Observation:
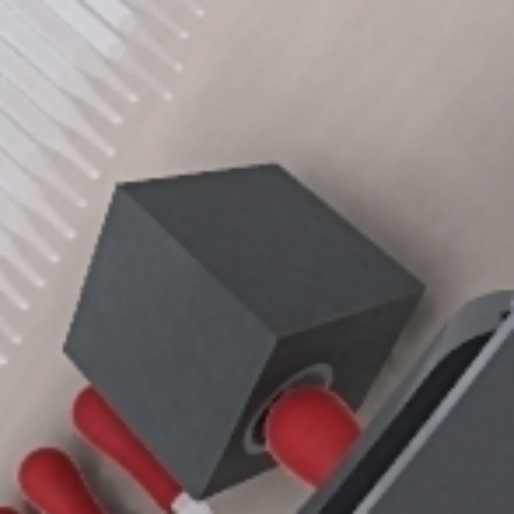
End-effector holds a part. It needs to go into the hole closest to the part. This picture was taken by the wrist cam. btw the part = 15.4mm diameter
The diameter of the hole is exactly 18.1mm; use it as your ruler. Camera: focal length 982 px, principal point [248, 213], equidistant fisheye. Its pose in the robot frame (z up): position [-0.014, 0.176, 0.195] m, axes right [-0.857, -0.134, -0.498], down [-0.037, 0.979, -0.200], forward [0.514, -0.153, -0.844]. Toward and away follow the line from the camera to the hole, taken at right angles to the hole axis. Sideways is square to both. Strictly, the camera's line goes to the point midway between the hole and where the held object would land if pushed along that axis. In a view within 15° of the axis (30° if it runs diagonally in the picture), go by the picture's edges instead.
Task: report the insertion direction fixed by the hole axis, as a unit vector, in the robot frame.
[0.84, -0.55, 0.00]

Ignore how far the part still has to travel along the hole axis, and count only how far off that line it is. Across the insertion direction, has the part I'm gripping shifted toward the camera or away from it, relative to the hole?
It has shifted toward the camera.

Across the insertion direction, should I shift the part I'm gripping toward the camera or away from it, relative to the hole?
I should shift it away from the camera.

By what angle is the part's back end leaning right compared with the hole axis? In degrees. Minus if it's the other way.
-1

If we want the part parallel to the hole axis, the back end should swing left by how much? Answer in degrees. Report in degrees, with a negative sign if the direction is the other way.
-1

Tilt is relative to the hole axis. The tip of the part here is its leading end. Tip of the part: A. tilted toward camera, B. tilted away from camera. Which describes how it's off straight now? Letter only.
B

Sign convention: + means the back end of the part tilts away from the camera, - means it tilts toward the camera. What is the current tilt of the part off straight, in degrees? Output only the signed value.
-6
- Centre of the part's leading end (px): [281, 402]
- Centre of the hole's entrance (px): [289, 409]
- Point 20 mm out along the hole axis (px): [364, 482]
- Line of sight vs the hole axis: 69°
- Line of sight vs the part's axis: 62°
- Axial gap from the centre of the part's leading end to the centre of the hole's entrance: 0.9 mm
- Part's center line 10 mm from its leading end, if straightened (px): [320, 440]
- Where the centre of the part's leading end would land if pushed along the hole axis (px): [278, 399]
